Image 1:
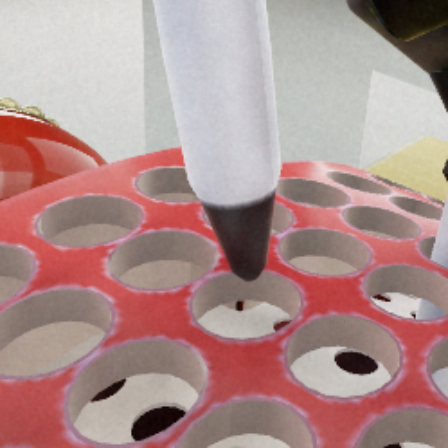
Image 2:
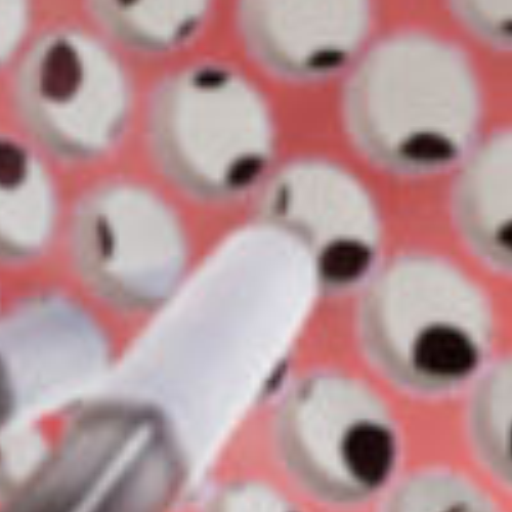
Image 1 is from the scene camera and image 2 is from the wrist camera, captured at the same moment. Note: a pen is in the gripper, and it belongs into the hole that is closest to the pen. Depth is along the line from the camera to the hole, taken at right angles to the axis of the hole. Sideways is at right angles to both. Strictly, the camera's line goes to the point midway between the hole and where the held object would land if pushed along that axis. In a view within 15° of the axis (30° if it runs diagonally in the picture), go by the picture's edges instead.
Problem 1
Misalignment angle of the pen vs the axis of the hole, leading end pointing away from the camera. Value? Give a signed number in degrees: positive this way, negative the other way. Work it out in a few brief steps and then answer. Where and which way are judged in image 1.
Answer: If it were straight, the pen would be seen about 53° from end-on
It's seen about 57° from end-on
Its rear end leans 57 - 53 = 4° farther from the camera, so its leading end points closer to the camera
=> -4
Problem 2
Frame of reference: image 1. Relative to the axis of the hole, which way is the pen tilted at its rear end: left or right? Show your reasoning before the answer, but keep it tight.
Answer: Leading end at (250, 275)
30 mm back along its center line: (214, 29)
If it were straight, that would be at (266, 35)
The difference has a component of 53.1 px left
At about 10.11 px/mm, that's 53.1 / 10.11 = 5.3 mm
Its rear end leans asin(5.3 / 30) = 10° that way, so its leading end points right
=> Left
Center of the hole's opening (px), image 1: (248, 303)
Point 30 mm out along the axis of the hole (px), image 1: (263, 75)
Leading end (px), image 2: (297, 234)
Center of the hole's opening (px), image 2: (315, 226)
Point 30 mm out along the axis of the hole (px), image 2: (183, 301)
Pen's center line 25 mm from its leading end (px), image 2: (233, 318)
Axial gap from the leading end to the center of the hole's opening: 4.4 mm
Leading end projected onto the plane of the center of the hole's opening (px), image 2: (315, 224)
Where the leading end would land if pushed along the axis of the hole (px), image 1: (248, 304)
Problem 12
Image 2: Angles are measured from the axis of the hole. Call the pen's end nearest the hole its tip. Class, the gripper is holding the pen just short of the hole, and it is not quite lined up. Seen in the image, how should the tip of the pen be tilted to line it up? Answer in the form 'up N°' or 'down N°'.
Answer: down 8°
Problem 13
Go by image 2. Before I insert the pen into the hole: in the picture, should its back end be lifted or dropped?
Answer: Lifted
